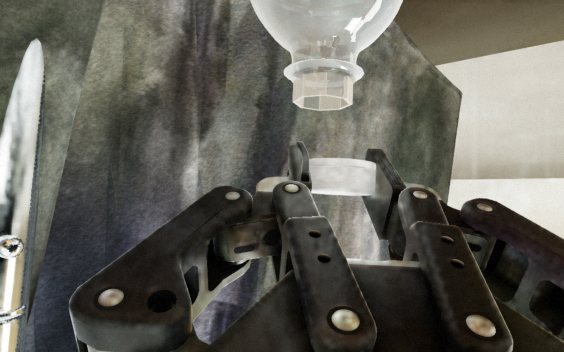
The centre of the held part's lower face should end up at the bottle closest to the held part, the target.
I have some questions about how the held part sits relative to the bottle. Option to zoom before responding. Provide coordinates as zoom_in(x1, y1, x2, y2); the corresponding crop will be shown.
zoom_in(250, 50, 420, 220)
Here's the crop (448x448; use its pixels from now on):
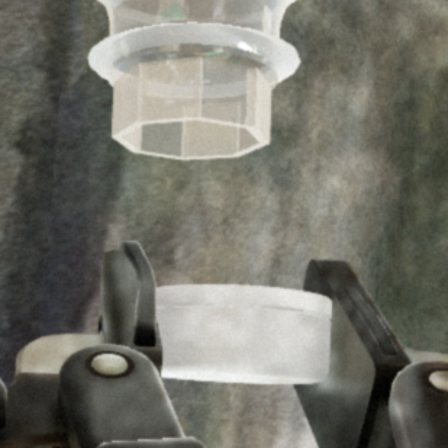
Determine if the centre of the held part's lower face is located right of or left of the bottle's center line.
right
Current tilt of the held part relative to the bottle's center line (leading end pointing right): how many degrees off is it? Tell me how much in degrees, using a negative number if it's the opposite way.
0.7
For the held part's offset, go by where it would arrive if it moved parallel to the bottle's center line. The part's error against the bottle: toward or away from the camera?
Away
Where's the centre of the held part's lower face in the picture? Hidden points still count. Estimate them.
[234, 297]
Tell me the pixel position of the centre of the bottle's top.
[191, 140]
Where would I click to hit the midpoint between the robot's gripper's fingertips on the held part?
[217, 309]
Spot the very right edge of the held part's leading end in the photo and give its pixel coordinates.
[331, 301]
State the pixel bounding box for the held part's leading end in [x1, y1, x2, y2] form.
[139, 283, 332, 309]
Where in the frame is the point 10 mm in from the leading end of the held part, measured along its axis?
[231, 363]
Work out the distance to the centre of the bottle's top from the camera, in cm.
15.9 cm
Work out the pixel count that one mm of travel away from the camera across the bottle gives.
1.9
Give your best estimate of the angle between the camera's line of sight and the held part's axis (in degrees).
82.7°
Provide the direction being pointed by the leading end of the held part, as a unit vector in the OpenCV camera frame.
[0.06, -0.99, 0.09]
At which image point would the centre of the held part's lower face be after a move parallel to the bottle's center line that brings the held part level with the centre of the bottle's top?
[239, 150]
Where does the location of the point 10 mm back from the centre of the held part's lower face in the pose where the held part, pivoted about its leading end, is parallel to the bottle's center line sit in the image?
[232, 363]
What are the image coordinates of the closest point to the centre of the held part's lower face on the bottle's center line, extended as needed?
[185, 291]
